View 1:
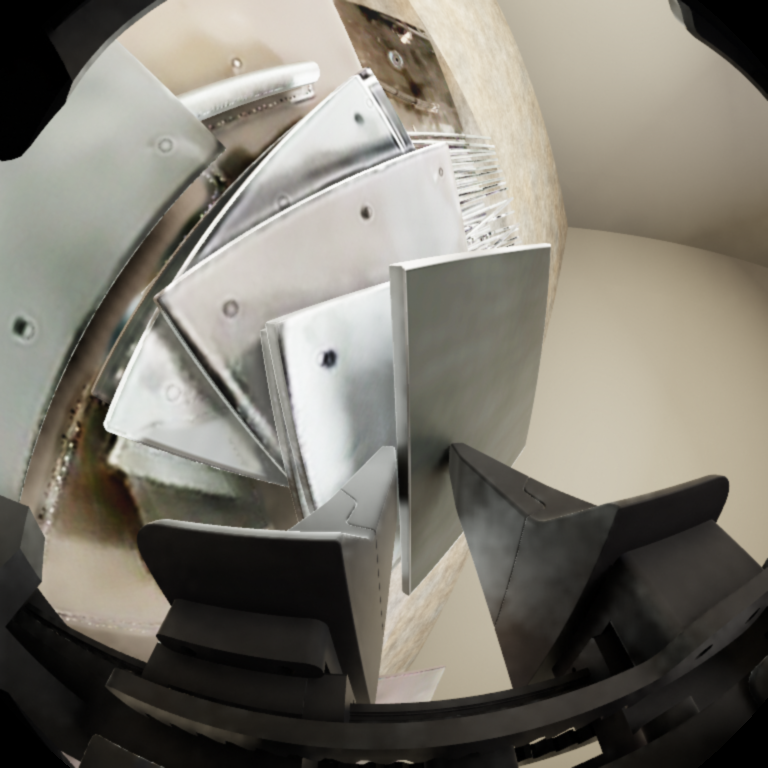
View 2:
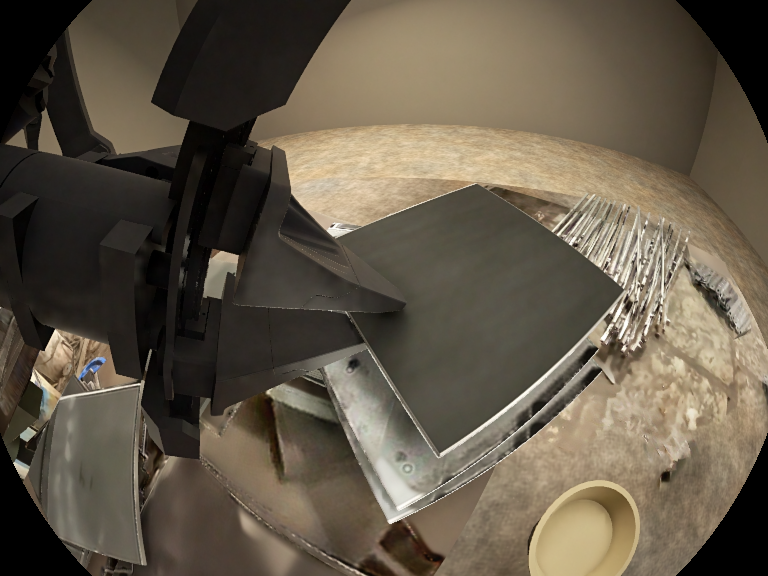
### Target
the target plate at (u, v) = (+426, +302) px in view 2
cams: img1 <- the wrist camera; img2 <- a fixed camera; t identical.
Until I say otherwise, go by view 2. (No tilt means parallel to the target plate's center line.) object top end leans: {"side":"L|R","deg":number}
{"side":"L","deg":2}
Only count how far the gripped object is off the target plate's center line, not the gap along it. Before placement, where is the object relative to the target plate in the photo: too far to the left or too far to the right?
It's too far to the right.
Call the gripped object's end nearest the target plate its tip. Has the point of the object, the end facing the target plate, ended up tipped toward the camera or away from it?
Away from it
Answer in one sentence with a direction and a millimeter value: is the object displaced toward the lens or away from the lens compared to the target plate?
It is displaced 9 mm away from the lens.
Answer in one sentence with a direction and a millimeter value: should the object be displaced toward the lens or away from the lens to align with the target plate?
It should be displaced 9 mm toward the lens.
